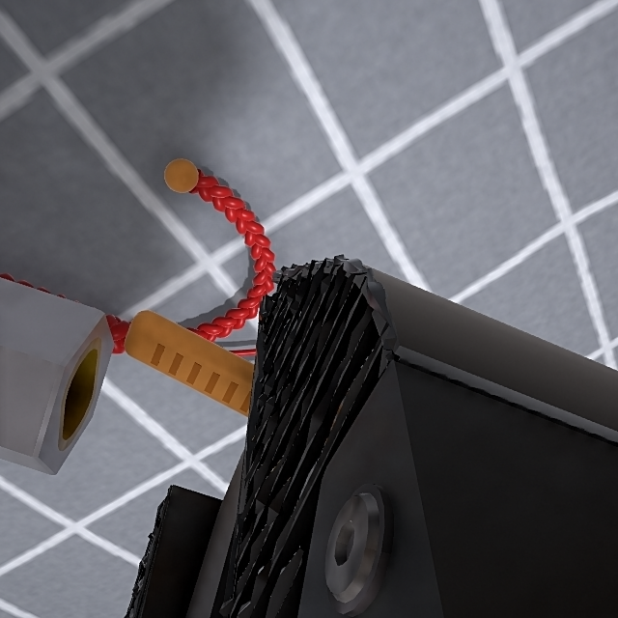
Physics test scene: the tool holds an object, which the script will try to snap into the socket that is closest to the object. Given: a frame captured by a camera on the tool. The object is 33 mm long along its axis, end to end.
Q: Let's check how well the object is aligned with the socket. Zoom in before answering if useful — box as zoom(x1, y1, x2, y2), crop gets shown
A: zoom(0, 190, 330, 520)
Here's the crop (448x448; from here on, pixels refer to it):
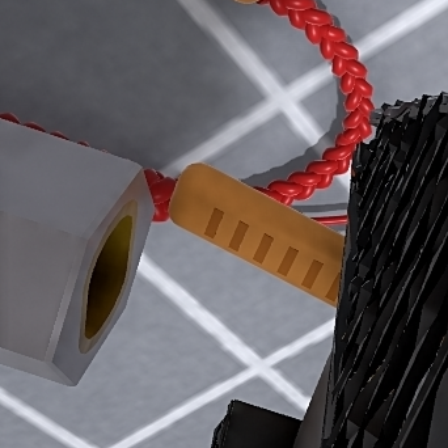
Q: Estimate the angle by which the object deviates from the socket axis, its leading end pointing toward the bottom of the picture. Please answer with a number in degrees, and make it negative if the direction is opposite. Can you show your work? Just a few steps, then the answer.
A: Leading end at (176, 186)
10 mm back along its center line: (269, 235)
If it were straight, that would be at (275, 219)
The difference has a component of 16.9 px toward the bottom of the picture
At about 10.48 px/mm, that's 16.9 / 10.48 = 1.6 mm
Its tail end leans asin(1.6 / 10) = 9° that way, so its leading end points toward the top of the picture
Answer: -9
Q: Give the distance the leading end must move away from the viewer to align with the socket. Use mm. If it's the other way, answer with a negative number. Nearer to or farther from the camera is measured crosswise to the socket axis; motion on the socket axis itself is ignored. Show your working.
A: Leading end at (176, 186), socket at (108, 277)
Gap along the axis ≈ 2.2 mm
Pushed straight in, it lands at (154, 179)
Its miss has a component of 8.6 px away from the viewer
Scale that way ≈ 2.71 px/mm
Offset = 8.6 / 2.71 = 3.2 mm
Answer: -3.2
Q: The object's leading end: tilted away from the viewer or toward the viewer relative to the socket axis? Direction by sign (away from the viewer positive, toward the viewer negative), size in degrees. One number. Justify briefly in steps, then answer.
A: If it were straight, the object would be seen about 77° from end-on
It's seen about 80° from end-on
Its tail end leans 80 - 77 = 3° away from the viewer, so its leading end points toward the viewer
Answer: -3
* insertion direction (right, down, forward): [-0.95, -0.31, -0.01]
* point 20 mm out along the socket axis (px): (318, 346)
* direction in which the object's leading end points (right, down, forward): [-0.88, -0.47, -0.04]
